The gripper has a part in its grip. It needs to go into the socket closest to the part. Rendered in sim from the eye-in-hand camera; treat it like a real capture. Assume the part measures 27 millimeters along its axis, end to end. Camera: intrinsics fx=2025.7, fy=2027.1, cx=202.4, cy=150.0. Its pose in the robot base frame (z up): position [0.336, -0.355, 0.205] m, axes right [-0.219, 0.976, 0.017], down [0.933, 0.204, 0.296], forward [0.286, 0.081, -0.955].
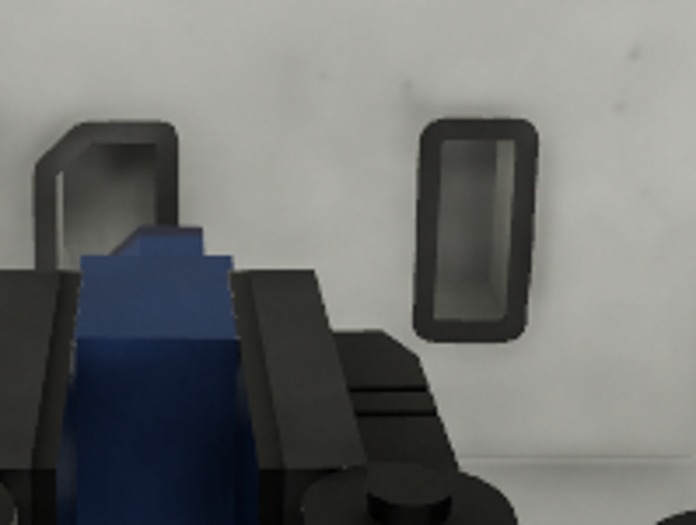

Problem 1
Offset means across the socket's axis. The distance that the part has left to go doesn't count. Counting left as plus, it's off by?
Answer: -4.8 mm
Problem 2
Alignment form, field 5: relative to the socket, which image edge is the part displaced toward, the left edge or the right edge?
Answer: Right edge
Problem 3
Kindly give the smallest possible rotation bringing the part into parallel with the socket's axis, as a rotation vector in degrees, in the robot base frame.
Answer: [1, -1, 0]
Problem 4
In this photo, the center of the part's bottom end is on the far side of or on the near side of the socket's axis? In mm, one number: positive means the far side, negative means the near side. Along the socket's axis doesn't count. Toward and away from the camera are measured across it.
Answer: -3.1
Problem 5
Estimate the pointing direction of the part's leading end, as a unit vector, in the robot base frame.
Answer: [-0.02, -0.01, -1.00]
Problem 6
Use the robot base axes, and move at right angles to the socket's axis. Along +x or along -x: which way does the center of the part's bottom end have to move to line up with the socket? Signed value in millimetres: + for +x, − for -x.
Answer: 3.9
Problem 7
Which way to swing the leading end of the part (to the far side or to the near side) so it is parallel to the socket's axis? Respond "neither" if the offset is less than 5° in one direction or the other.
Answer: neither
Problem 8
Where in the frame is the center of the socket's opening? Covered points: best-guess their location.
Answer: (106, 231)
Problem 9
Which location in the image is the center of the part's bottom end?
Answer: (155, 323)
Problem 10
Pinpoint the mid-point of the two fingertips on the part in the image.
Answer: (155, 423)
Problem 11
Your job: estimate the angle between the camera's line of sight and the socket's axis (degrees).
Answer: 19.6°
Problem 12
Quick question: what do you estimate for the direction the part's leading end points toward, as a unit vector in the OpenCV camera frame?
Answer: [-0.02, -0.32, 0.95]
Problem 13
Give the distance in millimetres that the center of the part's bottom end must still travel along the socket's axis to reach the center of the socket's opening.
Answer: 31.1 mm
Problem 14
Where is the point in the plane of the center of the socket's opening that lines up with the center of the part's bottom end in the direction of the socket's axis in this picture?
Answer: (156, 204)
